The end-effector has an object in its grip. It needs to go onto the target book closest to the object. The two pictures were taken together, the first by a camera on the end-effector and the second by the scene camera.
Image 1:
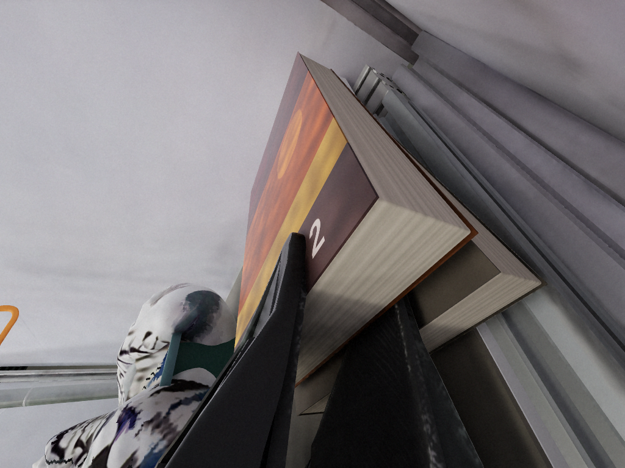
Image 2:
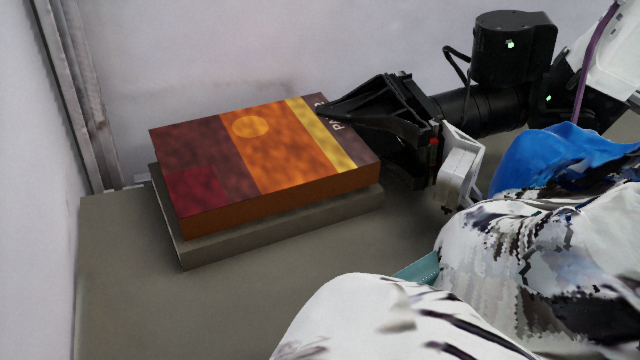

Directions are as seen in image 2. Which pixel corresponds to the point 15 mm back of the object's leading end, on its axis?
[262, 155]
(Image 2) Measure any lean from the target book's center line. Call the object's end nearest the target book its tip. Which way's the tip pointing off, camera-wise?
Away from the camera.
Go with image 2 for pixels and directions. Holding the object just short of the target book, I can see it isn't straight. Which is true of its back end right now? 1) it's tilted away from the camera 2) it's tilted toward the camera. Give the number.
2
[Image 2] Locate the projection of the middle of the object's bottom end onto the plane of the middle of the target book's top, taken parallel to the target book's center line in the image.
[263, 172]
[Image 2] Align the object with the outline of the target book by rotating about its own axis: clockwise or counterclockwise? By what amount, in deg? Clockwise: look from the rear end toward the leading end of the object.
1.4 degrees counterclockwise
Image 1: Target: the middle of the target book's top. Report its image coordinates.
[315, 214]
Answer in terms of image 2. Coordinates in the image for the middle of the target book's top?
[265, 177]
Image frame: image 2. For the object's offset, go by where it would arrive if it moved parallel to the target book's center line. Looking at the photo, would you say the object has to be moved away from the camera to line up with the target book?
No
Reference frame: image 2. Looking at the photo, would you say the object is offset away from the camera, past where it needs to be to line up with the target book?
Yes
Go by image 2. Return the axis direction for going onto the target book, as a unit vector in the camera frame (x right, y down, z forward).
[-0.06, 0.77, 0.64]
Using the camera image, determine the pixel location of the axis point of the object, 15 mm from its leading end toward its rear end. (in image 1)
[289, 198]
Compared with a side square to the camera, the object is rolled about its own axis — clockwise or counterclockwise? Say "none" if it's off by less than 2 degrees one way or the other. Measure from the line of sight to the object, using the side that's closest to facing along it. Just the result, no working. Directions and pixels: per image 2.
counterclockwise
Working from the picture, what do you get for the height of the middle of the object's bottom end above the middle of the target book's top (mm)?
7
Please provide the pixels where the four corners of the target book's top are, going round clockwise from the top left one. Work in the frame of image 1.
[327, 82], [501, 271], [296, 418], [275, 202]
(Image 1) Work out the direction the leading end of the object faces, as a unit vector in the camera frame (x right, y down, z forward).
[0.90, 0.22, 0.37]
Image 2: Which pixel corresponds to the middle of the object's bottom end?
[263, 166]
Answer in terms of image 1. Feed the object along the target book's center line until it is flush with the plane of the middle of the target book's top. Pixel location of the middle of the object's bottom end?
[320, 207]
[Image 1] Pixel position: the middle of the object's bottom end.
[311, 205]
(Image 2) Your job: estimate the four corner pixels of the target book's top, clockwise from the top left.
[146, 163], [325, 123], [386, 190], [179, 254]
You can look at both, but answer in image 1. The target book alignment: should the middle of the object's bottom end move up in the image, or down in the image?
down
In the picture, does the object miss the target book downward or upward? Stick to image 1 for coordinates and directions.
It misses upward in the picture.
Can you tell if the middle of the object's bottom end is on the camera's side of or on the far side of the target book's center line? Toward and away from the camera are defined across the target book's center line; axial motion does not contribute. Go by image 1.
camera's side
